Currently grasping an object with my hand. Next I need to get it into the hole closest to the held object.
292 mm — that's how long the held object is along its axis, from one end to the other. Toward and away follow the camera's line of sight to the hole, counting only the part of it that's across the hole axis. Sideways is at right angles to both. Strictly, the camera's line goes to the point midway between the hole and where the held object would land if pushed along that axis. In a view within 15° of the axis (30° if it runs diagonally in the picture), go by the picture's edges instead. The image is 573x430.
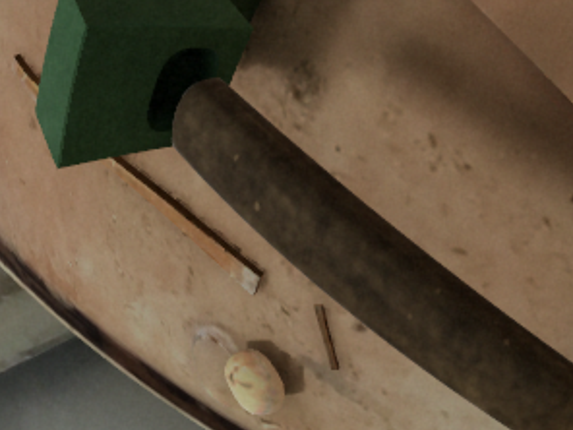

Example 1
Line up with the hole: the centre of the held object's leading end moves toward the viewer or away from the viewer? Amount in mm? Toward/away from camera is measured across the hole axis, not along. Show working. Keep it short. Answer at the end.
Leading end at (191,108), hole at (182,90)
Gap along the axis ≈ 12.2 mm
Pushed straight in, it lands at (176,86)
Its miss has a component of 7.6 px toward the viewer
Scale that way ≈ 2.12 px/mm
Offset = 7.6 / 2.12 = 3.6 mm
Answer: away, 3.6 mm
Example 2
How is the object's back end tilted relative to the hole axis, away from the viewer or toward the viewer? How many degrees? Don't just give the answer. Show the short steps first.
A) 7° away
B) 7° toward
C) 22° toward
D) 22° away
Leading end at (191,108)
50 mm back along its center line: (296,206)
If it were straight, that would be at (273,216)
The difference has a component of 11.2 px away from the viewer
At about 1.79 px/mm, that's 11.2 / 1.79 = 6.3 mm
Its back end leans asin(6.3 / 50) = 7° that way, so its leading end points toward the viewer
Answer: A
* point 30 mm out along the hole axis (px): (223,147)
